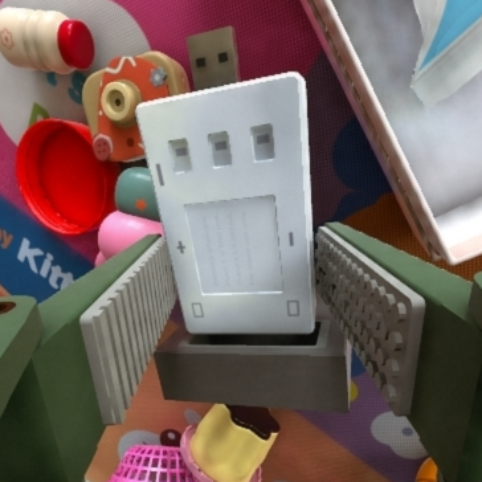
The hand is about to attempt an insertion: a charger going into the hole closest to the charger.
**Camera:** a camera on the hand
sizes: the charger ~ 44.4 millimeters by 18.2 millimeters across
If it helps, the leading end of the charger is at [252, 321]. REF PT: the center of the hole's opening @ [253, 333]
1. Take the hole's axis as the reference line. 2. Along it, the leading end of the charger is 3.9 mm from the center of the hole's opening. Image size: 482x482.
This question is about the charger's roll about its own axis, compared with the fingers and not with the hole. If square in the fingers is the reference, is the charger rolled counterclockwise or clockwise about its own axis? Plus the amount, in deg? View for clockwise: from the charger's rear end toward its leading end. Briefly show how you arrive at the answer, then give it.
Across its leading end, its midline runs from [195, 321] to [314, 320]
Square in the fingers, that would run from [192, 328] to [313, 313]
So it's rolled about 13° clockwise
Answer: clockwise, 13 degrees
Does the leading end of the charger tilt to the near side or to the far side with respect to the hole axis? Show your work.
If it were straight, the charger would be seen about 68° from end-on
It's seen about 60° from end-on
Its rear end leans 68 - 60 = 8° to the near side, so its leading end points to the far side
Answer: far side
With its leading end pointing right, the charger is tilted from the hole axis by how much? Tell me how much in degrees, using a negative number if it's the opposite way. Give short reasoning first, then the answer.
Leading end at [252, 321]
50 mm back along its center line: [232, 177]
If it were straight, that would be at [230, 176]
The difference has a component of 0.9 px right
At about 3.26 px/mm, that's 0.9 / 3.26 = 0.3 mm
Its rear end leans asin(0.3 / 50) = 0° that way
Answer: 0
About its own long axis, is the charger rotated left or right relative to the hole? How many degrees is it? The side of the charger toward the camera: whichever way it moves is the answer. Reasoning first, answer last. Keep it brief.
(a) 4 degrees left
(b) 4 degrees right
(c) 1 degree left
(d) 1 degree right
Across its leading end, its midline runs from [195, 321] to [314, 320]
Matched to the hole, that would run from [196, 319] to [314, 323]
So it's rolled about 4° right
Answer: b
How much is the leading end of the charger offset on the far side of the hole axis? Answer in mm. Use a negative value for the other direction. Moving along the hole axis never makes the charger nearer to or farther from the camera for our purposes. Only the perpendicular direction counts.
1.7
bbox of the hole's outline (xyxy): [186, 321, 321, 346]
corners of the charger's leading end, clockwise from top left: [202, 310], [315, 308], [314, 335], [187, 335]
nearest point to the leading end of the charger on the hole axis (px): [252, 323]
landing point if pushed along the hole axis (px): [253, 331]
